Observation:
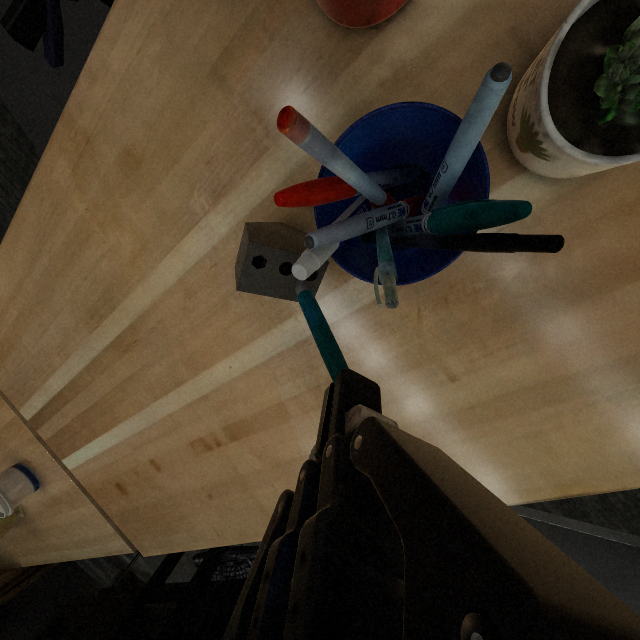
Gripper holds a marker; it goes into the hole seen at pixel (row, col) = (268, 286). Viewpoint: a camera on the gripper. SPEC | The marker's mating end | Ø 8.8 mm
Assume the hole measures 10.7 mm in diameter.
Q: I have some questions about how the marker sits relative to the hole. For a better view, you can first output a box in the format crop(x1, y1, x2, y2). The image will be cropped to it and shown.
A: crop(250, 230, 350, 330)
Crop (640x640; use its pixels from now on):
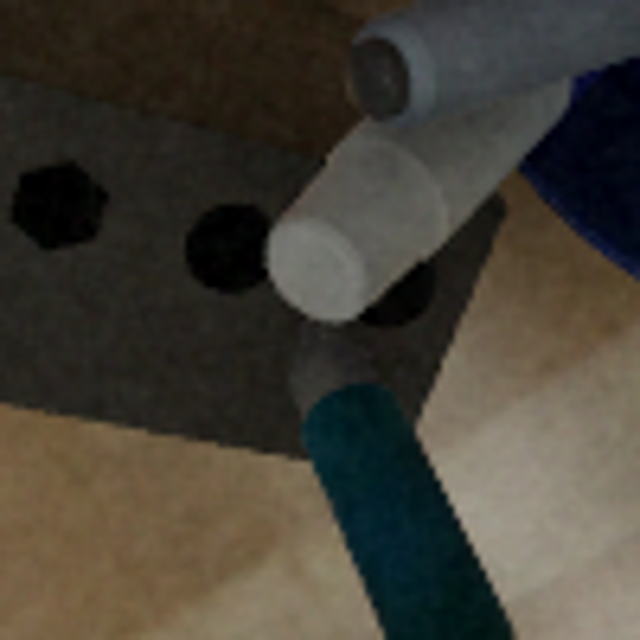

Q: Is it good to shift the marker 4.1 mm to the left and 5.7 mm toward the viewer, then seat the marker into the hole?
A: Not yet. Swing the marker's back end 14.1° toward the viewer, pivoting on its leading end. Then make that move, and slide it straight in.
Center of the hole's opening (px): [233, 248]
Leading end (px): [306, 323]
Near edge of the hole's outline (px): [214, 206]
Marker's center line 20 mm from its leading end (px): [367, 456]
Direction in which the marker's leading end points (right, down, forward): [-0.35, -0.74, 0.58]
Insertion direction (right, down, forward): [-0.28, -0.59, 0.76]
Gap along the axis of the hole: 10.5 mm
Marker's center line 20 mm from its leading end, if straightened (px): [351, 423]
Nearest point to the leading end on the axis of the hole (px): [251, 294]
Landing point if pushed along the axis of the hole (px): [286, 277]
